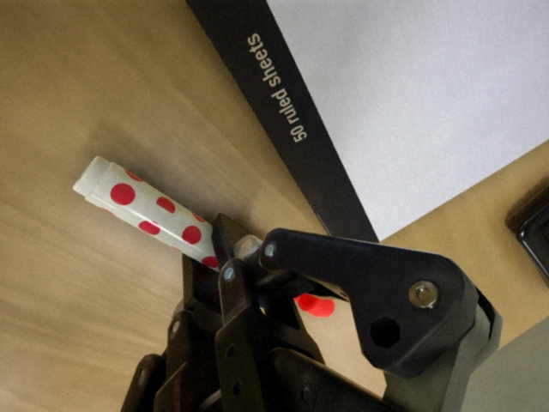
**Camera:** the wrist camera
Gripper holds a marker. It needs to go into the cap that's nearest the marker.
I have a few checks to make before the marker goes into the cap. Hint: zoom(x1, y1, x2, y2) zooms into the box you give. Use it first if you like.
zoom(270, 260, 370, 360)
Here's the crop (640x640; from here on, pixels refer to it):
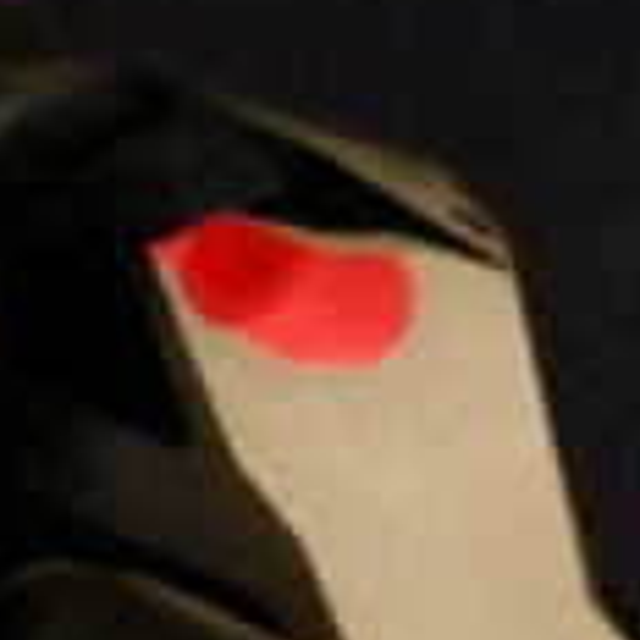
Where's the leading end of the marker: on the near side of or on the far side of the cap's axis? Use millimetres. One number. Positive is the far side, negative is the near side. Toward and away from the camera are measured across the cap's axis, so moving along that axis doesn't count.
-3.7
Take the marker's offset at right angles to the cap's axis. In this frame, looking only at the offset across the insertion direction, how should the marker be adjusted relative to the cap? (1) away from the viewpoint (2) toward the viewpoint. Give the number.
1
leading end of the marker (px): (167, 240)
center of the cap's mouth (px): (246, 233)
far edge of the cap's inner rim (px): (202, 208)
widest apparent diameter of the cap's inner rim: 145 px
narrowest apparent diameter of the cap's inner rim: 103 px
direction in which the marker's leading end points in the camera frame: [0.67, 0.53, 0.51]
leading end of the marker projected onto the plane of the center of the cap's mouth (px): (250, 288)
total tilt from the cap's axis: 0.7°
